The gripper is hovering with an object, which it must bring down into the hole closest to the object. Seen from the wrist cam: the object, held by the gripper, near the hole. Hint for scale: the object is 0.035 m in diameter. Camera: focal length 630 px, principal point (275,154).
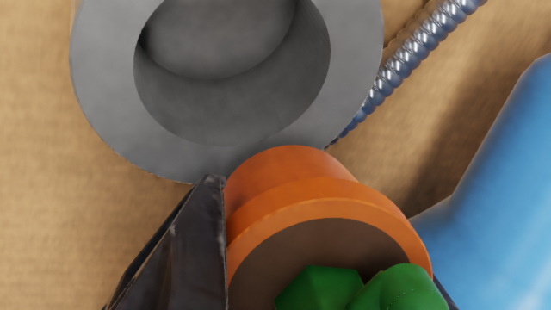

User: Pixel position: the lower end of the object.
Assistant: (287,209)
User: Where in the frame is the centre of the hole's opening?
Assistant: (234,67)
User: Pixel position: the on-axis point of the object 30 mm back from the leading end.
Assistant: (323,307)
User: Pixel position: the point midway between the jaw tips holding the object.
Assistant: (311,223)
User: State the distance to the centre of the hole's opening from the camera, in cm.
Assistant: 11.7 cm
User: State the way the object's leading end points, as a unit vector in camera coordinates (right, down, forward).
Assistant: [-0.16, -0.40, 0.90]
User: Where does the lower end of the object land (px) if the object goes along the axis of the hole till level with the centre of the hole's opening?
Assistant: (270,161)
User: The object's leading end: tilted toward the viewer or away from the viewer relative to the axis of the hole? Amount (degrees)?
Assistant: Away, 15.2°
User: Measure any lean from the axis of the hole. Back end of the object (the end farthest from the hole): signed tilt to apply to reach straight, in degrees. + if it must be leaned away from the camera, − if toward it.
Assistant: 15.2°
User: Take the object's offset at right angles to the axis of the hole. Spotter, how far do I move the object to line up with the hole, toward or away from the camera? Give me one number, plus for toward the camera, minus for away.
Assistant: +24.5 mm
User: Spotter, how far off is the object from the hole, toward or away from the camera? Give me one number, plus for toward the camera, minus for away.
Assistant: -24.5 mm
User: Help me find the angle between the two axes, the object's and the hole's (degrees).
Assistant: 15.2°
